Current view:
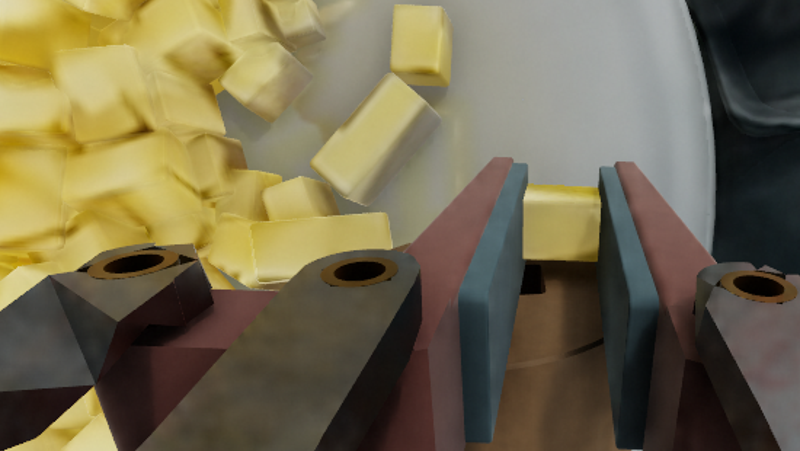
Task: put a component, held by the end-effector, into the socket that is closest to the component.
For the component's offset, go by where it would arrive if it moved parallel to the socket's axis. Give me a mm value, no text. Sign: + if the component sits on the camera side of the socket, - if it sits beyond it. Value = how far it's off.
-2.2

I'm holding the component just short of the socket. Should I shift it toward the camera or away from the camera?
I should shift it toward the camera.

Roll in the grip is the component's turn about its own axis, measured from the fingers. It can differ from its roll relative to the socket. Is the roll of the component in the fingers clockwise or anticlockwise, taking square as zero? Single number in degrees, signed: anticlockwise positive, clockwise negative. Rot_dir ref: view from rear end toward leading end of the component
7

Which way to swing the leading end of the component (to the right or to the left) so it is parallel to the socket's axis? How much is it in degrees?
5° right

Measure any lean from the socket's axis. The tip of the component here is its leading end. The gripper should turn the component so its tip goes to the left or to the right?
So the tip goes to the right.

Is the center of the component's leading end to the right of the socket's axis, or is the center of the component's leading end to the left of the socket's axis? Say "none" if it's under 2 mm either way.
right

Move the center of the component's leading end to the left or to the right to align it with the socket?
left

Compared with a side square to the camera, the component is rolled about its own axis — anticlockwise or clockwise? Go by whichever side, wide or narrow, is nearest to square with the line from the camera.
anticlockwise

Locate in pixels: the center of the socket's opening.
(490, 280)

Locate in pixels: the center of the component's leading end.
(555, 249)

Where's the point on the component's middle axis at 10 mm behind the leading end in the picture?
(559, 201)

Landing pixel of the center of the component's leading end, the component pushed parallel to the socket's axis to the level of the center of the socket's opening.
(555, 273)

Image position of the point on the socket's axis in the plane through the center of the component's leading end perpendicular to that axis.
(489, 256)
